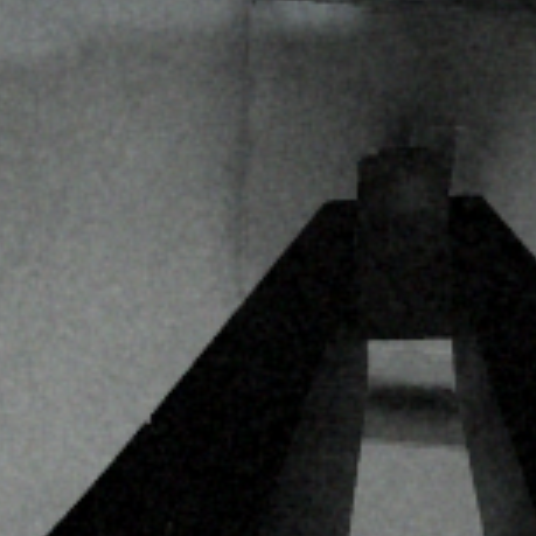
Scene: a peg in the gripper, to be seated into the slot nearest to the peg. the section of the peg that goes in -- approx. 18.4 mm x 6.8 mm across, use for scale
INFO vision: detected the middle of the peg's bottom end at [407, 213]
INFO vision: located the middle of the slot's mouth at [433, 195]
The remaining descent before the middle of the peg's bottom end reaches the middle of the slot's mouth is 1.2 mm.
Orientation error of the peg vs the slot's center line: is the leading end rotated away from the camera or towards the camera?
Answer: away
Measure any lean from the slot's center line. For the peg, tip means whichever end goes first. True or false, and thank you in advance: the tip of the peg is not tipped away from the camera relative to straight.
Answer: False
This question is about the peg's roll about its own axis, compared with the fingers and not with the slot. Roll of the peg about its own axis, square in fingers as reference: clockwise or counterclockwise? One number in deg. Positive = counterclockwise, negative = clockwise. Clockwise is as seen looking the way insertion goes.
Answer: 0
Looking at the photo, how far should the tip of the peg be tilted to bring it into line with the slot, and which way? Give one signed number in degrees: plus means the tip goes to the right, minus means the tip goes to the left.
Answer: -3°
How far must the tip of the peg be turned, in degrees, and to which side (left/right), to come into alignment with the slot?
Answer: 3 degrees, left
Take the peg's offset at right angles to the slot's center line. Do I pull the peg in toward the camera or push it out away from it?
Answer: Pull it in toward the camera, 1.5 mm.
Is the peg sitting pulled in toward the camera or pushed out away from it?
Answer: Pushed out away from the camera, 1.5 mm.
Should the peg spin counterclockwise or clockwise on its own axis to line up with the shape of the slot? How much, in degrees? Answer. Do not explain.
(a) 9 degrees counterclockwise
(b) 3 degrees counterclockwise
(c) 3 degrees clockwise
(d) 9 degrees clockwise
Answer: d
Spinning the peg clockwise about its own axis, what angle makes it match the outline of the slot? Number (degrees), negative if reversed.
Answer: +9
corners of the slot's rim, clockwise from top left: [413, 123], [470, 128], [452, 262], [397, 258]
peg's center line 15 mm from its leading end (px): [405, 255]
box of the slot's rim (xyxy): [397, 123, 470, 262]
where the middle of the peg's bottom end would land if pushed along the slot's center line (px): [406, 210]
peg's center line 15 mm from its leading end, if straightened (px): [414, 267]
